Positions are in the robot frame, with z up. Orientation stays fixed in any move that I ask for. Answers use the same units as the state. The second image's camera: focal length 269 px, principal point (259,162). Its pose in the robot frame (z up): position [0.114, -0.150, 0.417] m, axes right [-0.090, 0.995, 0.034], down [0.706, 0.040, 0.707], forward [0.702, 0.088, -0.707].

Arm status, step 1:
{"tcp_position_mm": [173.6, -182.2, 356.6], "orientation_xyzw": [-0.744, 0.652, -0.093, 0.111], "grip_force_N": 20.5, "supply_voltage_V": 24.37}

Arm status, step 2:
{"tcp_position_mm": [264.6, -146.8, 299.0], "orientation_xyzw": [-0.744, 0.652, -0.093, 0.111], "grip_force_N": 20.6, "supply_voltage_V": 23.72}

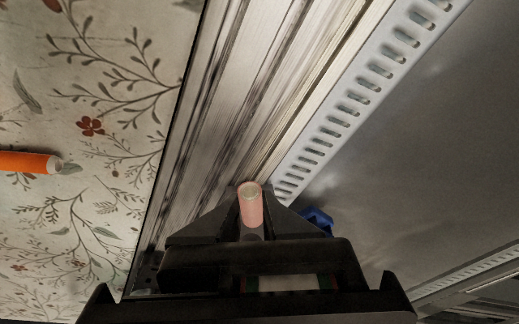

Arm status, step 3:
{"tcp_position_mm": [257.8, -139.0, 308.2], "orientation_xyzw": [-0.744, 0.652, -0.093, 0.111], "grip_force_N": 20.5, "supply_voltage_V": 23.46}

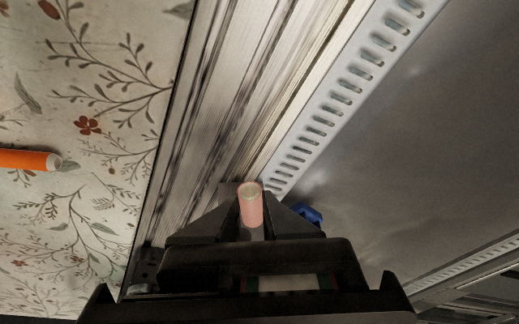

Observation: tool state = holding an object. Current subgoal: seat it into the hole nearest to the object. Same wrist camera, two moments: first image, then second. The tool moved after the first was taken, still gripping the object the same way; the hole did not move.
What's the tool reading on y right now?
-139.0 mm
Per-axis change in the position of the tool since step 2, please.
[-6.8, 7.8, 9.2]
